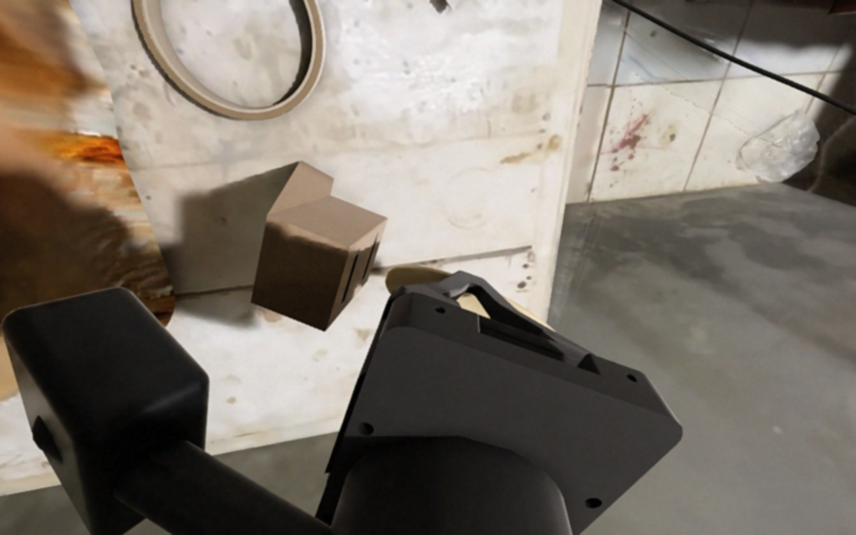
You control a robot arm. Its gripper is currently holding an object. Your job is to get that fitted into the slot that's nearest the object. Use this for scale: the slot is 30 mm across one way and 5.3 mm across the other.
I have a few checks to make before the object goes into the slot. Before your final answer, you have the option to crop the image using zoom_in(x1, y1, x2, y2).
zoom_in(290, 190, 460, 360)
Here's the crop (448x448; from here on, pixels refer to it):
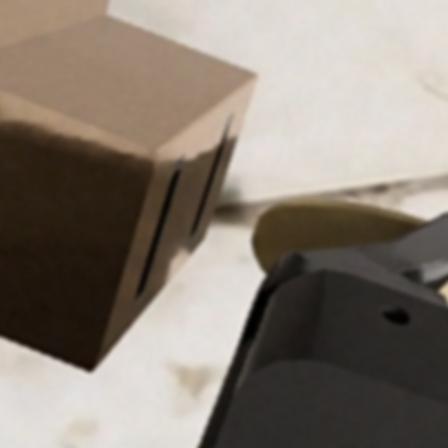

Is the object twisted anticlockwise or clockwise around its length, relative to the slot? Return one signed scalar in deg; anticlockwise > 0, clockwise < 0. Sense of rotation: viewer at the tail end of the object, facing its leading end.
1

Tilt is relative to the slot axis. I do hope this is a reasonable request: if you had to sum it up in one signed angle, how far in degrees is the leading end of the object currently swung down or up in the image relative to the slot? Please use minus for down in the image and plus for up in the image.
+3°

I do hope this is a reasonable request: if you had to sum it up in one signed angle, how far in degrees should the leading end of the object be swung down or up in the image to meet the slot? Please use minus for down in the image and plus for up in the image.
-3°

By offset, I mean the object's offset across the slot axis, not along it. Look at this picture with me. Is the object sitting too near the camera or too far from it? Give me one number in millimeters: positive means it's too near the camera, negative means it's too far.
+5.6 mm
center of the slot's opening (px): (157, 235)
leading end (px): (256, 226)
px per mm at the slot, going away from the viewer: 1.0
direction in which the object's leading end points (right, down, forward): [-0.91, -0.41, 0.05]
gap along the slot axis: 18.4 mm
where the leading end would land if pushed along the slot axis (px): (169, 192)
